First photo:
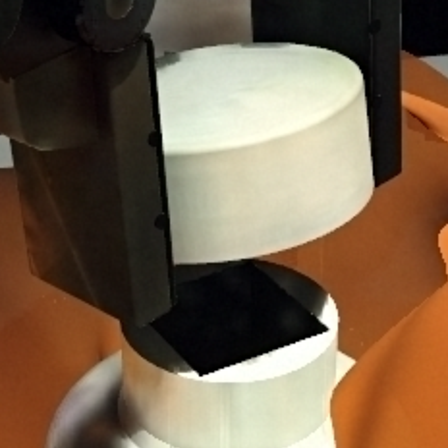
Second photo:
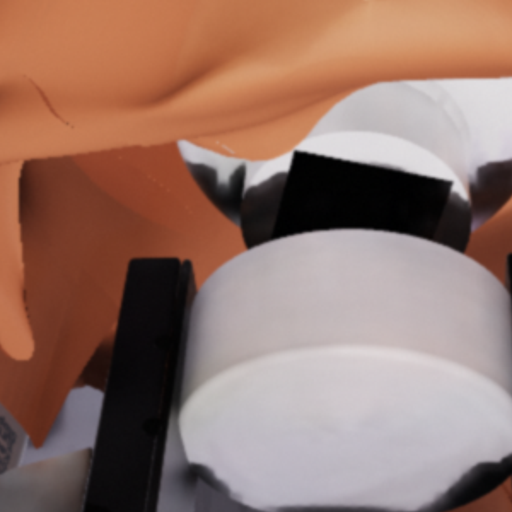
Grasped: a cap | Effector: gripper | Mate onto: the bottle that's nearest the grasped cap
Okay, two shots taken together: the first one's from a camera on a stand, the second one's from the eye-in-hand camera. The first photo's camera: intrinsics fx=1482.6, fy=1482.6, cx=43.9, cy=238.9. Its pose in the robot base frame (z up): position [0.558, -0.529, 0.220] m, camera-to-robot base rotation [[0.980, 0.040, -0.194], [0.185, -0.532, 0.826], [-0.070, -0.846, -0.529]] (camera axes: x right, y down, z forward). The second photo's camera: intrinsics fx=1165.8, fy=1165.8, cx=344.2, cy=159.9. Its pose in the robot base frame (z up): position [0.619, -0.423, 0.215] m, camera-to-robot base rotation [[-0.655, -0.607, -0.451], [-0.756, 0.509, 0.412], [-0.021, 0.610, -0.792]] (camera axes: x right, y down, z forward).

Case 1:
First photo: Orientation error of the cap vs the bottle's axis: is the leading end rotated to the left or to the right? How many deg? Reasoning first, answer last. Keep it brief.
Leading end at (226, 197)
10 mm back along its center line: (216, 129)
If it were straight, that would be at (225, 132)
The difference has a component of 9.5 px to the left
At about 7.63 px/mm, that's 9.5 / 7.63 = 1.2 mm
Its tail end leans asin(1.2 / 10) = 7° that way, so its leading end points to the right
So: Right, 7°
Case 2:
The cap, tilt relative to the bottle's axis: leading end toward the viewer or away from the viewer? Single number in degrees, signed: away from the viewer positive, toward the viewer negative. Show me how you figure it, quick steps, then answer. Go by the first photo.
If it were straight, the cap would be seen about 59° from end-on
It's seen about 67° from end-on
Its tail end leans 67 - 59 = 8° away from the viewer, so its leading end points toward the viewer
So: -8
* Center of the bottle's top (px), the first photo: (228, 316)
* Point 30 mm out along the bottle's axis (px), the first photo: (227, 128)
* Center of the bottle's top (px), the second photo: (355, 224)
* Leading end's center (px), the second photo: (353, 332)
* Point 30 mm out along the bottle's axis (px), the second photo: (352, 399)
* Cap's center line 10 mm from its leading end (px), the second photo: (352, 405)
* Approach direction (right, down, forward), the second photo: [0.02, -0.61, 0.79]
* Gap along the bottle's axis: 19.4 mm
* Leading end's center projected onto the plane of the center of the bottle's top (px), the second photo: (355, 226)
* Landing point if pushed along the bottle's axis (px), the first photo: (226, 315)
